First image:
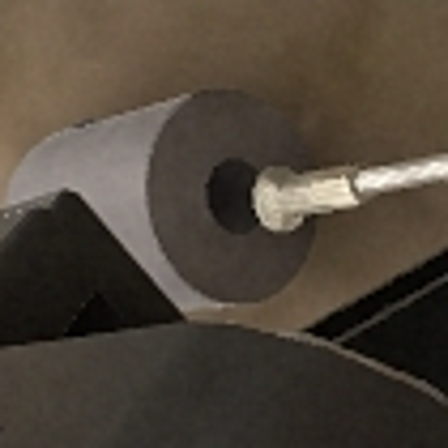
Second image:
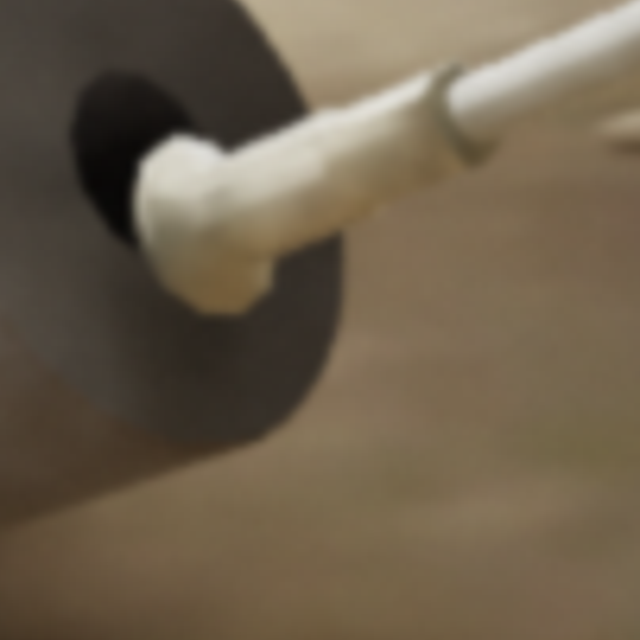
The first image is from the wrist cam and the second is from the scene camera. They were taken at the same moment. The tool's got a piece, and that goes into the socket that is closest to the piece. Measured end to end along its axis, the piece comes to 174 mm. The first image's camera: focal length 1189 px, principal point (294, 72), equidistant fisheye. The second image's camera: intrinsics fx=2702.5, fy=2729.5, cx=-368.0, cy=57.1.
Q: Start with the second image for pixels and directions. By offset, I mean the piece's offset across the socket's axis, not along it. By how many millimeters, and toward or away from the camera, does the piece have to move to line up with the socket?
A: 2 mm away from the camera.
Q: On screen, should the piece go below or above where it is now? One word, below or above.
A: above
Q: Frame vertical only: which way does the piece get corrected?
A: Toward the top
